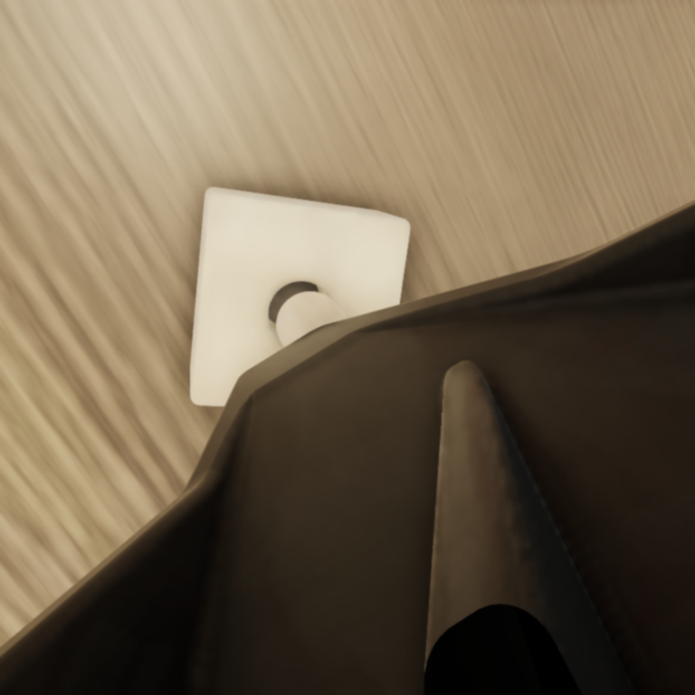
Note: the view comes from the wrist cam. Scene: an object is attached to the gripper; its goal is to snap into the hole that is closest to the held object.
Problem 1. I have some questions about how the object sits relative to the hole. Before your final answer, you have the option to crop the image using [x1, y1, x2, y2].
[220, 250, 370, 400]
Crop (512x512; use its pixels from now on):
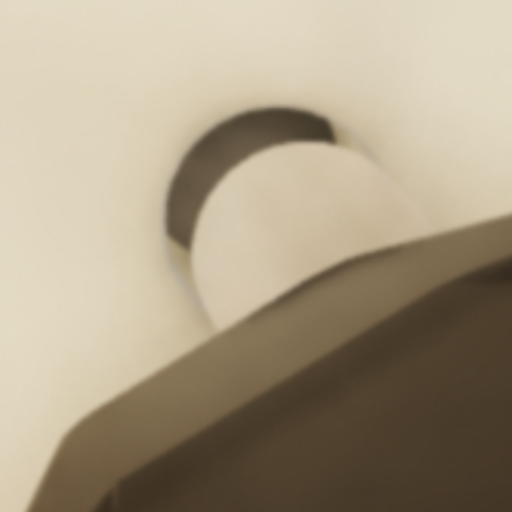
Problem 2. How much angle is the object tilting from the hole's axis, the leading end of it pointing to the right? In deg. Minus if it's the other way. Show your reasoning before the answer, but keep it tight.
Leading end at (300, 247)
10 mm back along its center line: (354, 325)
If it were straight, that would be at (341, 305)
The difference has a component of 13.0 px to the right
At about 27.0 px/mm, that's 13.0 / 27.0 = 0.5 mm
Its rear end leans asin(0.5 / 10) = 3° that way, so its leading end points to the left
Final answer: -3
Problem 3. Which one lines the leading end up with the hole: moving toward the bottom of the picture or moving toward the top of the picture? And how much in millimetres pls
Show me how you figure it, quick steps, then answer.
Leading end at (300, 247), hole at (278, 221)
Gap along the axis ≈ 4.5 mm
Pushed straight in, it lands at (284, 224)
Its miss has a component of 3.4 px toward the bottom of the picture
Scale that way ≈ 23.46 px/mm
Offset = 3.4 / 23.46 = 0.1 mm
Final answer: 0.1 mm up
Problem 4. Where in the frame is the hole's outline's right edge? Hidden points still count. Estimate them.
(391, 217)
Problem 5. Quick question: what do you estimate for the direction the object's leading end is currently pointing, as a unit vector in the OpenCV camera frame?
[-0.24, -0.32, 0.92]
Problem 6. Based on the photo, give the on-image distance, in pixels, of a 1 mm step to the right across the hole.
23.8
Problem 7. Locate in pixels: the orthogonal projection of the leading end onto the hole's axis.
(294, 244)
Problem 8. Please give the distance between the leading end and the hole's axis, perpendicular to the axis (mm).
0.3
